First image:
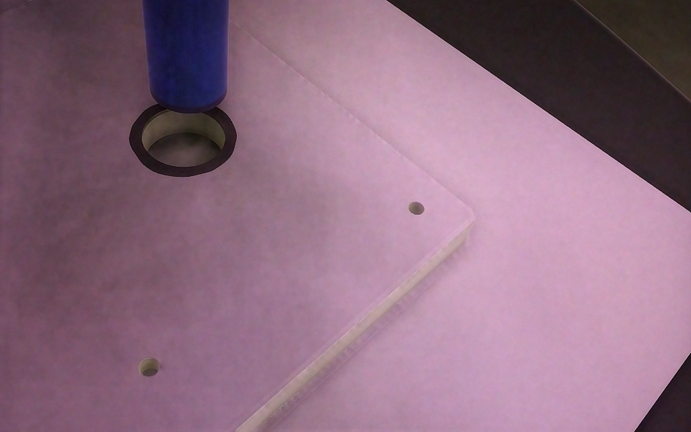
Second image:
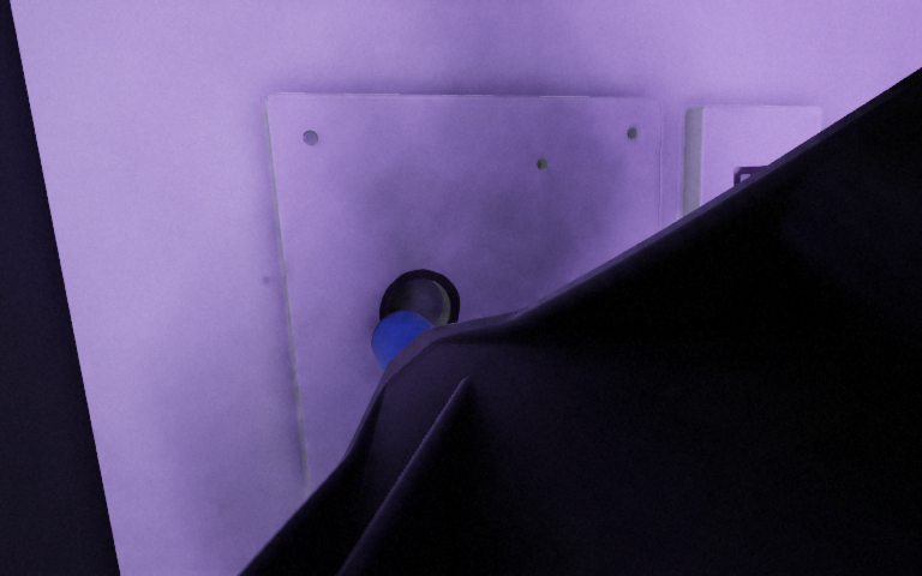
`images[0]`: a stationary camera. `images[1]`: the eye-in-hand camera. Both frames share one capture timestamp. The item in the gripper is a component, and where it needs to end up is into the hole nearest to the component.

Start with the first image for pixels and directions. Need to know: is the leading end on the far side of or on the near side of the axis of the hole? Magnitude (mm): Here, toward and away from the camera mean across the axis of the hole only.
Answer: 8.8 mm to the far side
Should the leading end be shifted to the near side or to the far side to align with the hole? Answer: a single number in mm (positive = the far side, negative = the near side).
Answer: -8.8
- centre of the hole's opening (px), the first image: [183, 135]
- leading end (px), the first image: [188, 88]
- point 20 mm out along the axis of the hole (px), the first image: [180, 62]
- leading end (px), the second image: [402, 340]
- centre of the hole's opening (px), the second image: [420, 310]
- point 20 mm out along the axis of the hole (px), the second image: [442, 327]
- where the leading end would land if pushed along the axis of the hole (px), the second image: [398, 335]
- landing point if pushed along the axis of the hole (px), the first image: [189, 105]
